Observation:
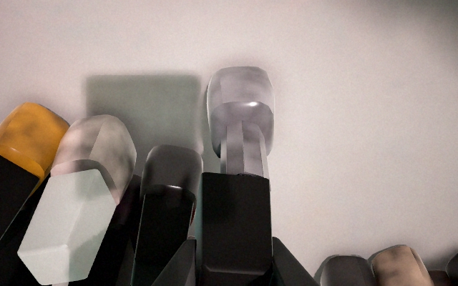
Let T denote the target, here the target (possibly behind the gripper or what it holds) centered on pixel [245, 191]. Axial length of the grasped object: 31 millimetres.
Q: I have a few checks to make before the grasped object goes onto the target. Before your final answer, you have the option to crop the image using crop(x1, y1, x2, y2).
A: crop(140, 86, 340, 286)
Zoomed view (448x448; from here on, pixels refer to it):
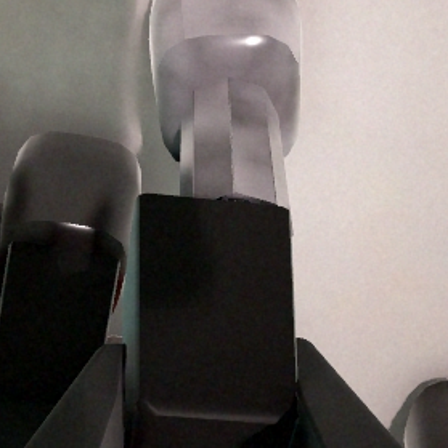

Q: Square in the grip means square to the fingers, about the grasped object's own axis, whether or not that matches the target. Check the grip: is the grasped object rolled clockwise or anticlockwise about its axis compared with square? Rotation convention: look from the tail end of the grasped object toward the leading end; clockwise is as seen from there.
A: clockwise

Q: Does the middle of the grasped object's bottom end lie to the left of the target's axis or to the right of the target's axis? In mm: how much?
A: 4 mm left

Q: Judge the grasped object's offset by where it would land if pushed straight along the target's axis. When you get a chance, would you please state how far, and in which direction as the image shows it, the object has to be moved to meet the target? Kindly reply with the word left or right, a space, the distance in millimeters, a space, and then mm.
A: right 4 mm

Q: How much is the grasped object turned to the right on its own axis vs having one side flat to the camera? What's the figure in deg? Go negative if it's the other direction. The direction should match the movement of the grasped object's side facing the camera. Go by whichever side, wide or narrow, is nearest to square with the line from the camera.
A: +9

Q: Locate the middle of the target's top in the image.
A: x=235, y=236

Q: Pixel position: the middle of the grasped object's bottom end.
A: x=204, y=257

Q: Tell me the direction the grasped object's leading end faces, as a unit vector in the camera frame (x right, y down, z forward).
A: [-0.01, -0.57, 0.82]

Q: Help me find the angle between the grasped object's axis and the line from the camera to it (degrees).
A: 43

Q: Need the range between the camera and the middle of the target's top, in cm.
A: 12.7 cm

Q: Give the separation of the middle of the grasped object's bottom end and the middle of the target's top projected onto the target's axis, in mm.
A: 4

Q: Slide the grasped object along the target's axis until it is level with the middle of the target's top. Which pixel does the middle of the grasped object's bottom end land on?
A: x=203, y=237

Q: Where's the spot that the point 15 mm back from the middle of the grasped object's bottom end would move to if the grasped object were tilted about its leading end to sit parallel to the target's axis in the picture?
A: x=205, y=345
